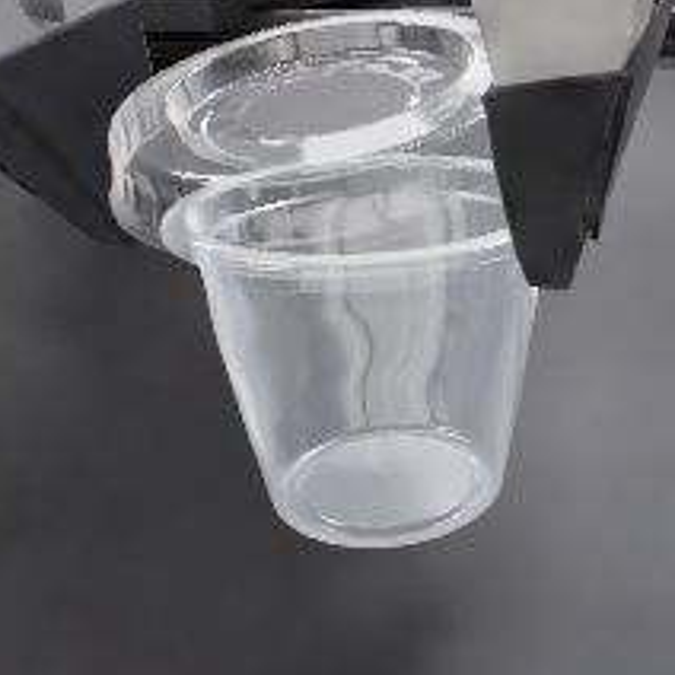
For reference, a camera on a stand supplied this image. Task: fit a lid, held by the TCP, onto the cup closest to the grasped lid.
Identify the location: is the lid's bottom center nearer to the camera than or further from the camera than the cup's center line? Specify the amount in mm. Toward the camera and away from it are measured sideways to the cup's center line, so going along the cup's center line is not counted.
Further, 1 mm

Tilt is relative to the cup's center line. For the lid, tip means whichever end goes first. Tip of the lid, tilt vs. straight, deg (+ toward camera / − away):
-12°

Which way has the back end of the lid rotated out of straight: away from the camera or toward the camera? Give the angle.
Toward the camera, 12°

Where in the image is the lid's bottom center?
[336, 143]

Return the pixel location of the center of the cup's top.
[370, 198]

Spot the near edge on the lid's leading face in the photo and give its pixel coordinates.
[348, 252]

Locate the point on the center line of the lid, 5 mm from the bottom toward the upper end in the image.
[327, 100]

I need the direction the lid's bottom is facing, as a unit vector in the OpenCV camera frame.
[0.11, 0.85, 0.52]

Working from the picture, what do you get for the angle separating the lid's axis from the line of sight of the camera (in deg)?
66°

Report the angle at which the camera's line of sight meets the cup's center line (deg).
75°

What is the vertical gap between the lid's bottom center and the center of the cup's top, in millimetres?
6 mm

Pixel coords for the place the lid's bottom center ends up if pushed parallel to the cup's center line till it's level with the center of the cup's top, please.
[340, 196]

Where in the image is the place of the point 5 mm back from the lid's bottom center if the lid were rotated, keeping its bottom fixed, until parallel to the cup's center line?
[333, 97]
